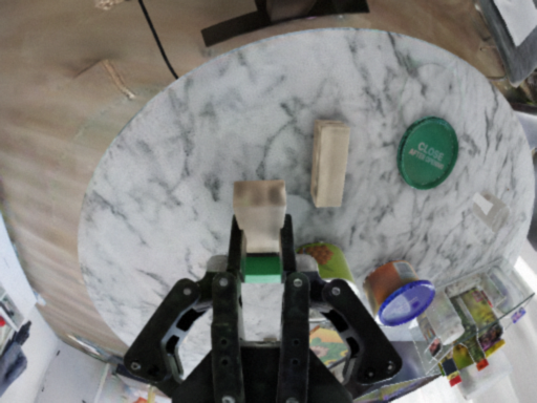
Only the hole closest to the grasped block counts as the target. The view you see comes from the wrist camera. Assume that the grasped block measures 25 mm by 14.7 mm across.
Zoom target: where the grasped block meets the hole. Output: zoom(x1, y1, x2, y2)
zoom(220, 180, 330, 290)
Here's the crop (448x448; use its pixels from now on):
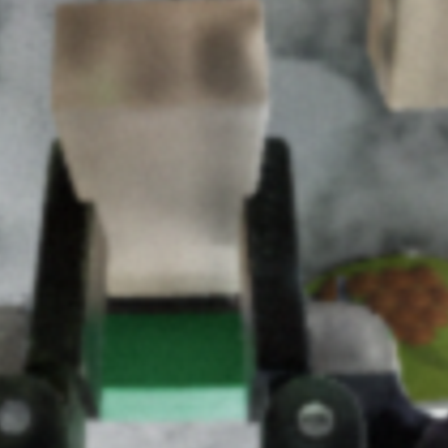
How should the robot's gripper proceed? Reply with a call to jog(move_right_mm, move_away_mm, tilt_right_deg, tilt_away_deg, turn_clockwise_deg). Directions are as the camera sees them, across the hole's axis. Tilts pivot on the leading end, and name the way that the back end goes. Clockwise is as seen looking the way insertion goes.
jog(-2.3, 0.3, 0, -3, 1)
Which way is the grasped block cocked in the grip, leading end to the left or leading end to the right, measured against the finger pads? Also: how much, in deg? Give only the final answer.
0°
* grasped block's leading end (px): (173, 258)
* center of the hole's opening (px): (161, 260)
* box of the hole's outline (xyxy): [87, 214, 236, 305]
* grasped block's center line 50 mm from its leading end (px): (165, 144)
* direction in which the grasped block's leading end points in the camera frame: [0.00, 0.48, 0.88]
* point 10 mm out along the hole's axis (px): (159, 245)
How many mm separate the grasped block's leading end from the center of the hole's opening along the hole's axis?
Can't tell exactly at this size: probably 0 to 5 mm. A closer look would settle it.
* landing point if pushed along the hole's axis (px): (173, 260)
